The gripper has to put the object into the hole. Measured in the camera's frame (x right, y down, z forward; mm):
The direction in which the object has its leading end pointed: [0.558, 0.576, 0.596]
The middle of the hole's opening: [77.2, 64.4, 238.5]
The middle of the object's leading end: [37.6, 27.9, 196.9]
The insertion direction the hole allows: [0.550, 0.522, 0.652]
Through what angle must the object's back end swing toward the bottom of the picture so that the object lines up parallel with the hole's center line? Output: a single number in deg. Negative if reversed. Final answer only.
+4

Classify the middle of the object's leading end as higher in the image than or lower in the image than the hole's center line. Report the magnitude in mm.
3 mm higher

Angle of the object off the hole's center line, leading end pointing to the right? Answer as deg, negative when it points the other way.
+1

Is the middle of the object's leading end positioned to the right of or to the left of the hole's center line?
Left
